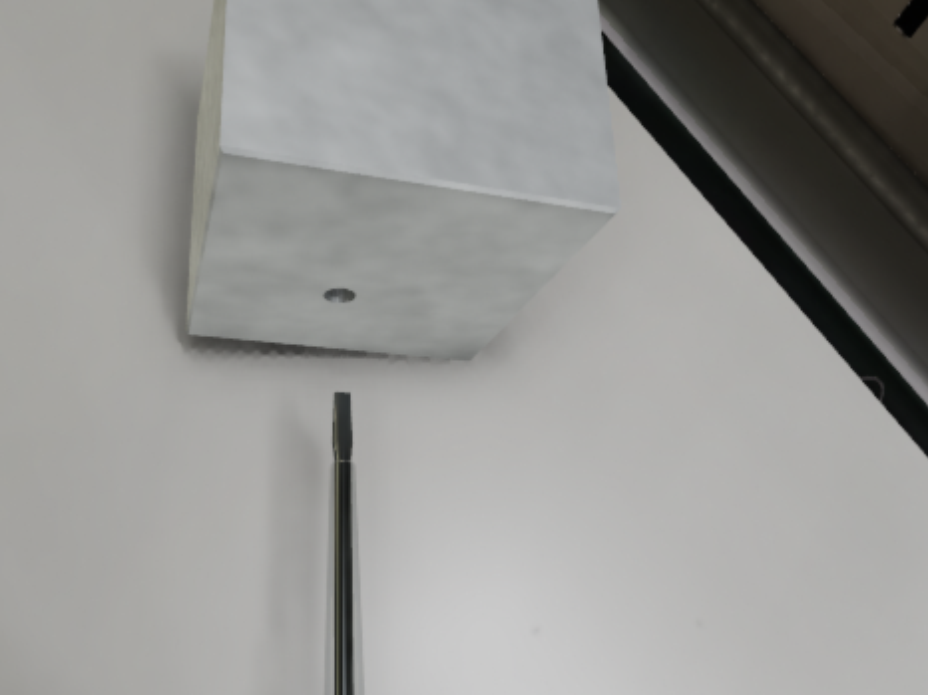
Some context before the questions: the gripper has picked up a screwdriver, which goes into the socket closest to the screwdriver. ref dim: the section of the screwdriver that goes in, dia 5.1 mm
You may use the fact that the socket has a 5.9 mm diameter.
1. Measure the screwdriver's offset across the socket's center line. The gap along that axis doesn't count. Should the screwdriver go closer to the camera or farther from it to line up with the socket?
Farther
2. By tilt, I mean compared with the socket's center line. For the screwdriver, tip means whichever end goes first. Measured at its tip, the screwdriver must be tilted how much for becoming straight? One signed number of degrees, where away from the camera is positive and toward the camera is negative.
-8°
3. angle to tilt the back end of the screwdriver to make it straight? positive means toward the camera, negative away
-8°
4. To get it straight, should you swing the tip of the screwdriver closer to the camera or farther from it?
closer
